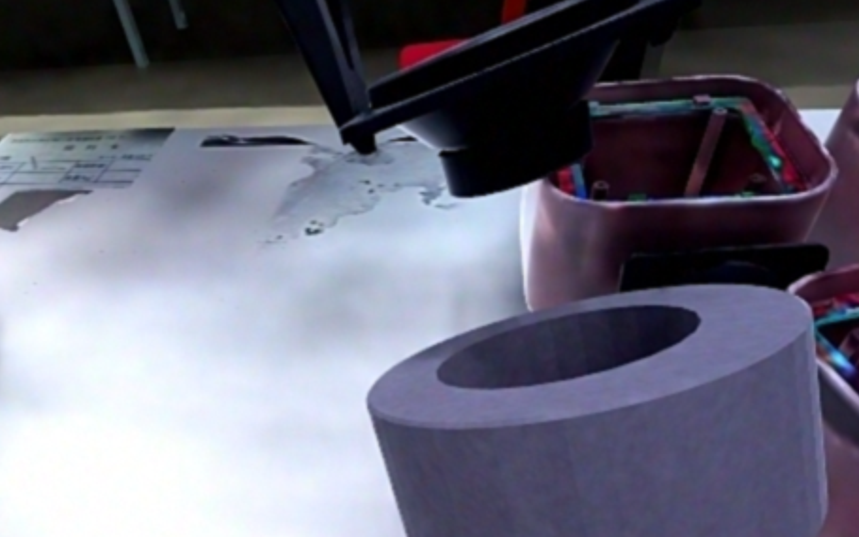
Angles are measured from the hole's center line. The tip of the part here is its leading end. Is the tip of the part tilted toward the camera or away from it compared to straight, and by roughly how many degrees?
Away from the camera, 12°
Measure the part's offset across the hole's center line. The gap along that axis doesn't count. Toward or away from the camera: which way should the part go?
Toward the camera
